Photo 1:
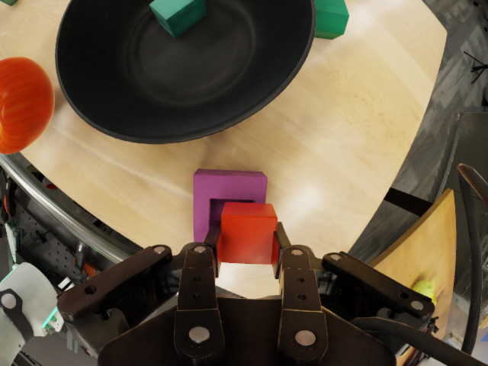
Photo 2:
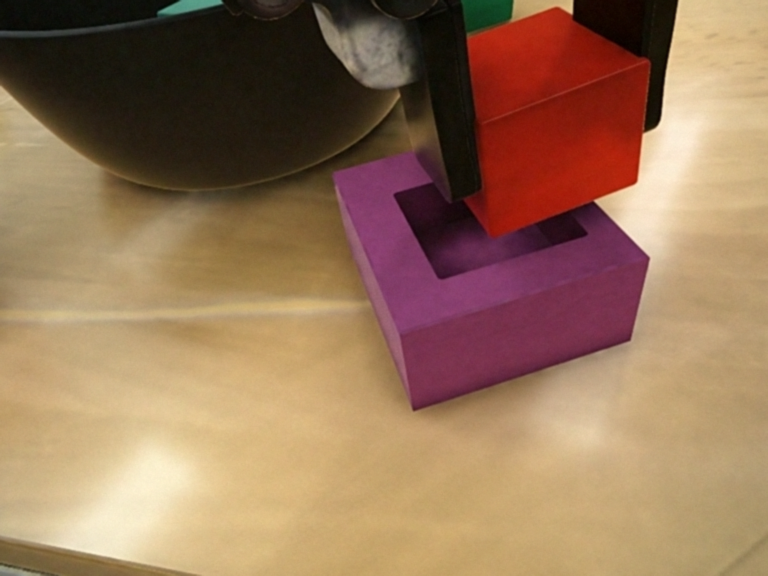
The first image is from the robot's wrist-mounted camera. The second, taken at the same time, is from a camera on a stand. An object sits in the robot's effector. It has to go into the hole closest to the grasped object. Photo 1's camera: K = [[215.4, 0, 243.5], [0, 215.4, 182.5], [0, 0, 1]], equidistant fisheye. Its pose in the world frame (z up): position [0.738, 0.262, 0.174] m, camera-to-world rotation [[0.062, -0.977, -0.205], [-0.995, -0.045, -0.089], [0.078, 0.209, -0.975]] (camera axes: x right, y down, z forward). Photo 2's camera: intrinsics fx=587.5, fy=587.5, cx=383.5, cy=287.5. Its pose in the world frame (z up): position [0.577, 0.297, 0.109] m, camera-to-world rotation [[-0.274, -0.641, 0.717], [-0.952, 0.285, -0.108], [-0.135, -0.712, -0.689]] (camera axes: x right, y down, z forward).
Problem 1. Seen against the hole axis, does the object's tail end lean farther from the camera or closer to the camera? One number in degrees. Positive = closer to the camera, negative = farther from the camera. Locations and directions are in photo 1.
1
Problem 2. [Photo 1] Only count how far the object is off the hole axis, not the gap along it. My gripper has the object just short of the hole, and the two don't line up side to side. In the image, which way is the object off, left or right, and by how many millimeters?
Right, 11.1 mm
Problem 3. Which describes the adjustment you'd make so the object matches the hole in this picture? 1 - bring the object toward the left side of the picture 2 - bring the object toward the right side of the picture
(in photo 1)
1
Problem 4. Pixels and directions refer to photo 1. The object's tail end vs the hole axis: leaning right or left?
Left
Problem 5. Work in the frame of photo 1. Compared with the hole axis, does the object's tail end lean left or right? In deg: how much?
Left, 5 degrees
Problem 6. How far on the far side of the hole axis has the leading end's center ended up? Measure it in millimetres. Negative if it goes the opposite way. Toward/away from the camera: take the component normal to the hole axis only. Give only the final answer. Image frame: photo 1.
1.5
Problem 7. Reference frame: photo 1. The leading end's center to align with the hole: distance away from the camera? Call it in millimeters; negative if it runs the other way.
-1.5
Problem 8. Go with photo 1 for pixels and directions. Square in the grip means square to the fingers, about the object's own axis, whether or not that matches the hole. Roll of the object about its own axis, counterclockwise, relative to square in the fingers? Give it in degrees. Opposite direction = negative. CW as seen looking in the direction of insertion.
0
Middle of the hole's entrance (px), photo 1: (231, 221)
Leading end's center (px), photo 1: (247, 224)
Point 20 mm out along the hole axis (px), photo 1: (232, 232)
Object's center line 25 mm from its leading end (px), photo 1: (248, 240)
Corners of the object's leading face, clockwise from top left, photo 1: (225, 201), (272, 203), (268, 245), (224, 243)
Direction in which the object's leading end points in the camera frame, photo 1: [0.01, -0.21, 0.98]
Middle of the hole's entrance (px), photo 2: (483, 212)
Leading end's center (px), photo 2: (528, 172)
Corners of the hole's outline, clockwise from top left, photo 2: (392, 193), (519, 157), (590, 235), (439, 280)
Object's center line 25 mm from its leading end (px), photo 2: (523, 65)
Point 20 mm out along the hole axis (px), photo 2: (481, 134)
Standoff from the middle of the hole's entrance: 6.9 mm
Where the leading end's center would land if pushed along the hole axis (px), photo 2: (527, 197)
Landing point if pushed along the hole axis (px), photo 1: (246, 220)
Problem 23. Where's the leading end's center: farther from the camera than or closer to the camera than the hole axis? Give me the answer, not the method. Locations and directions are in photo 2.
Farther
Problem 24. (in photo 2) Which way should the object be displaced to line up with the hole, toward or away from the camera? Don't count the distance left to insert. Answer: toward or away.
toward
